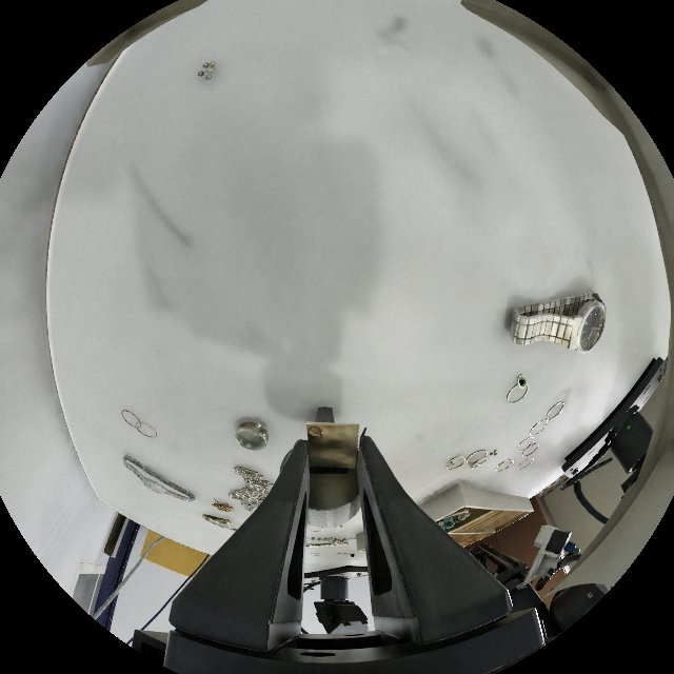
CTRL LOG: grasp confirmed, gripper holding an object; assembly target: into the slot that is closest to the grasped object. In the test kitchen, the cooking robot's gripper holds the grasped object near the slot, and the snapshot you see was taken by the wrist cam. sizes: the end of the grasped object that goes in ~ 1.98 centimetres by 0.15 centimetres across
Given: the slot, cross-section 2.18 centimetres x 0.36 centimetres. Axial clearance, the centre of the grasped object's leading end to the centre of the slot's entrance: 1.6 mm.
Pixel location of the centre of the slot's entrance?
x=323, y=470
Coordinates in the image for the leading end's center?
x=333, y=466
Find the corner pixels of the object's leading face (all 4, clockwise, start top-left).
x=312, y=464, x=354, y=465, x=354, y=468, x=311, y=466
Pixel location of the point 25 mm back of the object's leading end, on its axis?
x=329, y=431
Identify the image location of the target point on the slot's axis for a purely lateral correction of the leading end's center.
x=323, y=468
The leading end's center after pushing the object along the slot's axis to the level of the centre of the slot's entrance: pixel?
x=333, y=468
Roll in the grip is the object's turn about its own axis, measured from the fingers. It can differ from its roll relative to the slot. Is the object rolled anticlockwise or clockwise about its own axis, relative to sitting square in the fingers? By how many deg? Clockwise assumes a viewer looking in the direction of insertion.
Clockwise, 5°
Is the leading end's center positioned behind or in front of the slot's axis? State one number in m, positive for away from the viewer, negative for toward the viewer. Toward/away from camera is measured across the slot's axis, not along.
0.0009
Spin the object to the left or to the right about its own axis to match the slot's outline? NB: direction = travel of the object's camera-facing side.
Right
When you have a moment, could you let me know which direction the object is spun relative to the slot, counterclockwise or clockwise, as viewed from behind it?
Clockwise
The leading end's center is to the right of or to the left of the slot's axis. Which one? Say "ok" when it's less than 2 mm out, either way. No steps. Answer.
Right
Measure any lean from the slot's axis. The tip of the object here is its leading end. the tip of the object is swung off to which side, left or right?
right
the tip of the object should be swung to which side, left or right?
left
